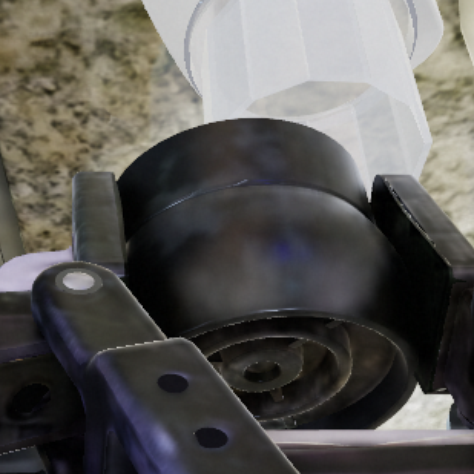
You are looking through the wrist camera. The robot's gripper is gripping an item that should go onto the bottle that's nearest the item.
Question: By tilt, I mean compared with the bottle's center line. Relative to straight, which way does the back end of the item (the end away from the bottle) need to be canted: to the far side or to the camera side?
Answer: Camera side
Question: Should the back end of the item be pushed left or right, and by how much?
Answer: Left, 4°
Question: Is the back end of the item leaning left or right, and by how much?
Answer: Right, 4°
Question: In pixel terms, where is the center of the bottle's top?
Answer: [316, 158]
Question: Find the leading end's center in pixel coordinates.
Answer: [233, 209]
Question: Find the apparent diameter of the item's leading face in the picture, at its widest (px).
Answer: 259 px
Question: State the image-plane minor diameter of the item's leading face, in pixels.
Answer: 166 px
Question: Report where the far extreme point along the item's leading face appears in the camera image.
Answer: [245, 283]
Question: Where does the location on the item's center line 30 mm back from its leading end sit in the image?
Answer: [258, 348]
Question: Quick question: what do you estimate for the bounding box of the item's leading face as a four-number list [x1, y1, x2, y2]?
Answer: [105, 116, 361, 286]
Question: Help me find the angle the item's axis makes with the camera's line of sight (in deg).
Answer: 50°
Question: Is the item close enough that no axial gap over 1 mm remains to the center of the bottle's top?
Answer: no
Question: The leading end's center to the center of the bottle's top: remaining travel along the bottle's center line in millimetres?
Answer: 10.2 mm
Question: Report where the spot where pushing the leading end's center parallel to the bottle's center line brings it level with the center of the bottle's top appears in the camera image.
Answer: [229, 170]
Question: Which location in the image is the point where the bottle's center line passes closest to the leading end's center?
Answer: [323, 197]
